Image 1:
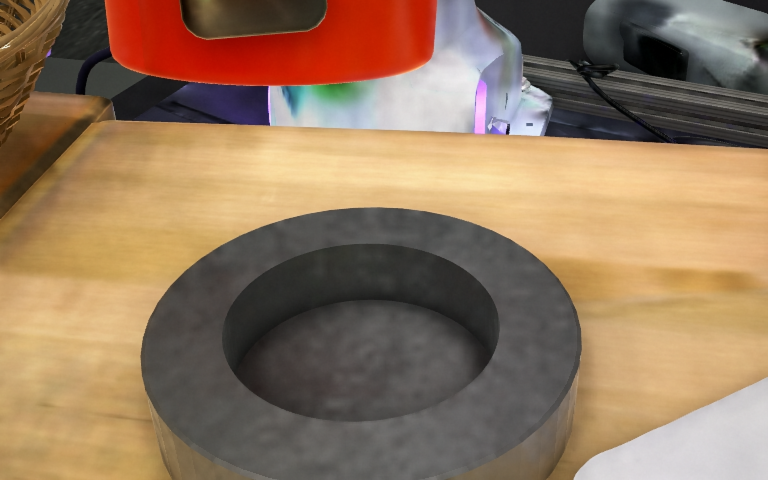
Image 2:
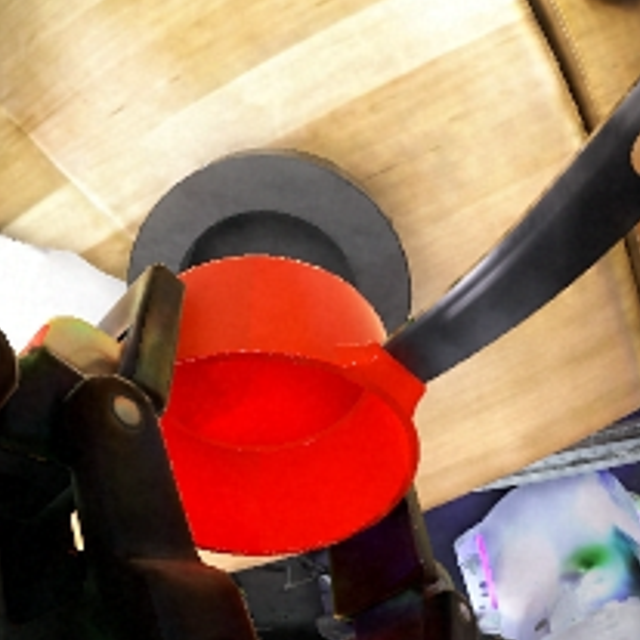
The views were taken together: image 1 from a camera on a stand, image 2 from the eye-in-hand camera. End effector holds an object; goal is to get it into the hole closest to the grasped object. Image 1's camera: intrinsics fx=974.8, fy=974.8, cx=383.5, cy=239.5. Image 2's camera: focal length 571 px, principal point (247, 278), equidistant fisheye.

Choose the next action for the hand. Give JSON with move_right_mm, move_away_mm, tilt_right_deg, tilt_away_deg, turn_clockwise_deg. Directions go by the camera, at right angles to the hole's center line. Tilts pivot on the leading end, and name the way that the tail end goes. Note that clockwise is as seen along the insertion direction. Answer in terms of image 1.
{"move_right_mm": 13.3, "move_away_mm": 4.0, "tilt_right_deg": -4, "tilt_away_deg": -14, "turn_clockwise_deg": 0}
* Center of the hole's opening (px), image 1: (360, 322)
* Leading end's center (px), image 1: (275, 57)
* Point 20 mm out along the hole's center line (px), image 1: (356, 252)
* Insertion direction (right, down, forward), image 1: [0.03, 0.82, 0.57]
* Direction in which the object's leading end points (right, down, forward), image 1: [-0.02, 0.94, 0.34]
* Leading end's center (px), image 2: (256, 366)
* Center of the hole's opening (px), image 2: (265, 301)
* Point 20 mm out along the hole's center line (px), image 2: (257, 325)
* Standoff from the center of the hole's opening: 6.92 cm
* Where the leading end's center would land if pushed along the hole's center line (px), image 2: (284, 268)
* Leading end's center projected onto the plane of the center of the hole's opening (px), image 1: (304, 338)
